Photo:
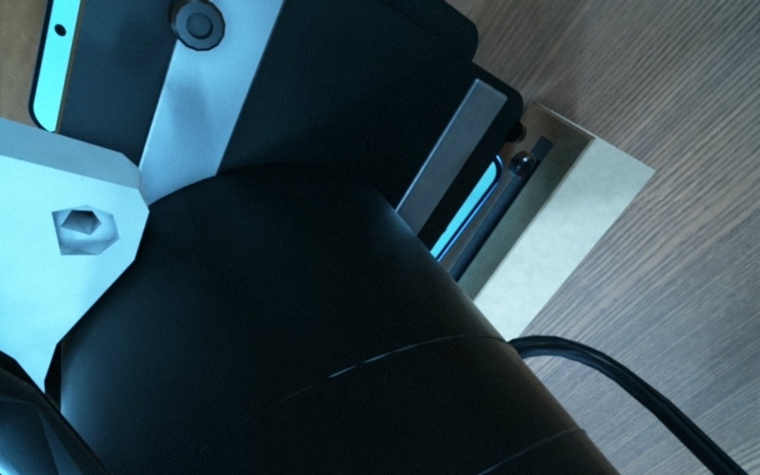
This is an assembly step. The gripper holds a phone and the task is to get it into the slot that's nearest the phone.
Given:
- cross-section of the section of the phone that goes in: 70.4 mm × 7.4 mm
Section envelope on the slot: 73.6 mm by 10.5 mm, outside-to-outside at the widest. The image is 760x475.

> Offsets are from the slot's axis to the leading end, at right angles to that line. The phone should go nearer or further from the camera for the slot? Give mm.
Nearer, 14.1 mm.
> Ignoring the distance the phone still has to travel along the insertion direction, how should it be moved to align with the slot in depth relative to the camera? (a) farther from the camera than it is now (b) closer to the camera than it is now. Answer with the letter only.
b
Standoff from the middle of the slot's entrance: 3.8 mm
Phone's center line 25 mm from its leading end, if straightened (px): x=393, y=211
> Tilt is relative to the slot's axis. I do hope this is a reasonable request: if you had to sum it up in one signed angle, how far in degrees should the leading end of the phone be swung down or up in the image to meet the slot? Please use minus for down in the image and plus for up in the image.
+3°
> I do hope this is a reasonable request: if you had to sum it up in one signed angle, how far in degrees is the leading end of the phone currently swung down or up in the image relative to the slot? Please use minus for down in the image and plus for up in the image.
-3°
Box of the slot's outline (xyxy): [421, 151, 541, 331]
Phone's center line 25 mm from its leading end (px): x=395, y=208
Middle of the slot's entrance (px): x=473, y=248
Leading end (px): x=452, y=238
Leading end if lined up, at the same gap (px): x=463, y=243
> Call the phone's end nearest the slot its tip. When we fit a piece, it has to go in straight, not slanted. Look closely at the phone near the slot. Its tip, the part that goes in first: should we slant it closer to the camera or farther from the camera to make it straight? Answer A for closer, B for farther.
A
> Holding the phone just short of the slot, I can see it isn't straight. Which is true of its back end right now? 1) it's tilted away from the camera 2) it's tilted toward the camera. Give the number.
2
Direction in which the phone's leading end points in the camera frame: [0.86, 0.45, 0.22]
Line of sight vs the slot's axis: 69°
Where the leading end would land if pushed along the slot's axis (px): x=460, y=242
